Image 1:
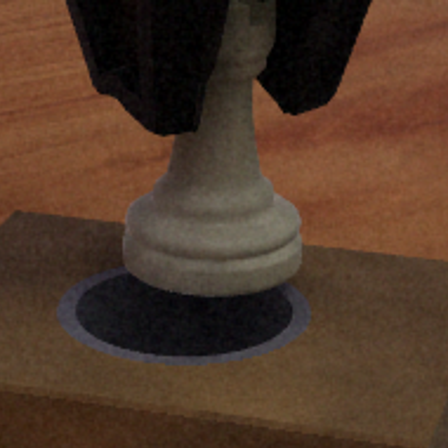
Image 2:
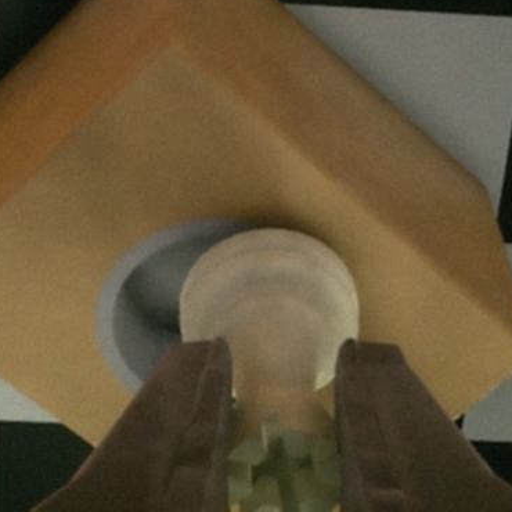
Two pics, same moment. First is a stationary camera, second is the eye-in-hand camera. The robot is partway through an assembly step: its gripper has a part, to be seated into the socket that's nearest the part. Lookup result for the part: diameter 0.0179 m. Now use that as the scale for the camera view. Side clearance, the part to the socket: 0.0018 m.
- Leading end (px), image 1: (212, 262)
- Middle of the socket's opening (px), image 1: (184, 309)
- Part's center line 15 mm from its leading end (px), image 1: (215, 117)
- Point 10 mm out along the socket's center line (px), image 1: (184, 214)
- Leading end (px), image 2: (268, 302)
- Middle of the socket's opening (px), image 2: (215, 322)
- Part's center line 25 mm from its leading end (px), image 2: (281, 463)
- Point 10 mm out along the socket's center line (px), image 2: (216, 381)
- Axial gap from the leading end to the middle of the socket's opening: 2.5 mm
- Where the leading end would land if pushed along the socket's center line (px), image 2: (267, 288)
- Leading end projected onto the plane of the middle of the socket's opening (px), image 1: (211, 285)

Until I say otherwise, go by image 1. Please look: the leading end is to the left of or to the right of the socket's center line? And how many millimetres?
Right, 2.7 mm

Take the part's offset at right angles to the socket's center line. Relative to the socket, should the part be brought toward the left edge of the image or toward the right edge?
It should be brought toward the left edge.

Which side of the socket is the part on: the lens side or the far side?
the far side

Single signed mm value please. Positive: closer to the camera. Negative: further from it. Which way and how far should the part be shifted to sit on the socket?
6.1
